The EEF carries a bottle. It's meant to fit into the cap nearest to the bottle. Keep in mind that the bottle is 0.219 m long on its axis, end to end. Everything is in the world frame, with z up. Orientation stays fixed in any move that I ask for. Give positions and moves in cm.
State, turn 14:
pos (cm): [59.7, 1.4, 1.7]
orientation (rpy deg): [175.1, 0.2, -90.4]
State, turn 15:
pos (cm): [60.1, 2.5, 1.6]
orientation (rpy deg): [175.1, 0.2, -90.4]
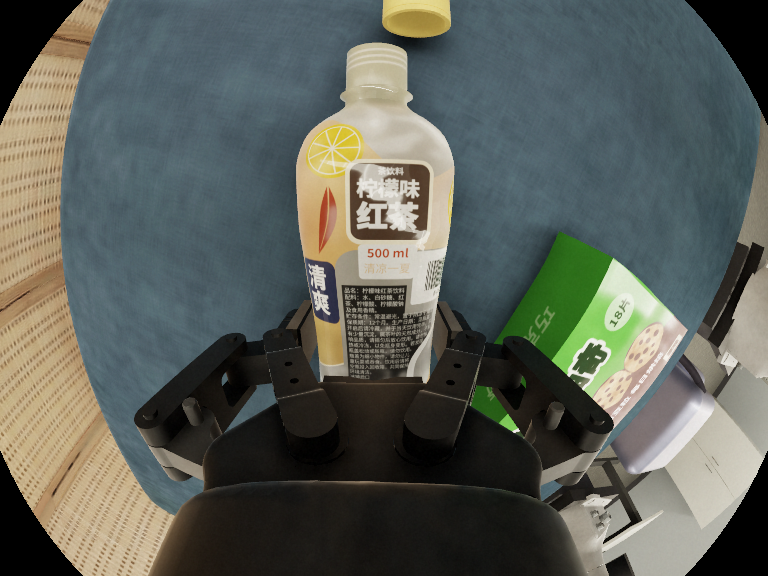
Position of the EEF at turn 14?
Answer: [59.7, 1.4, 1.7]
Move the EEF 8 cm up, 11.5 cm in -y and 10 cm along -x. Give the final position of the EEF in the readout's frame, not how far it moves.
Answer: [50.1, -9.0, 9.6]
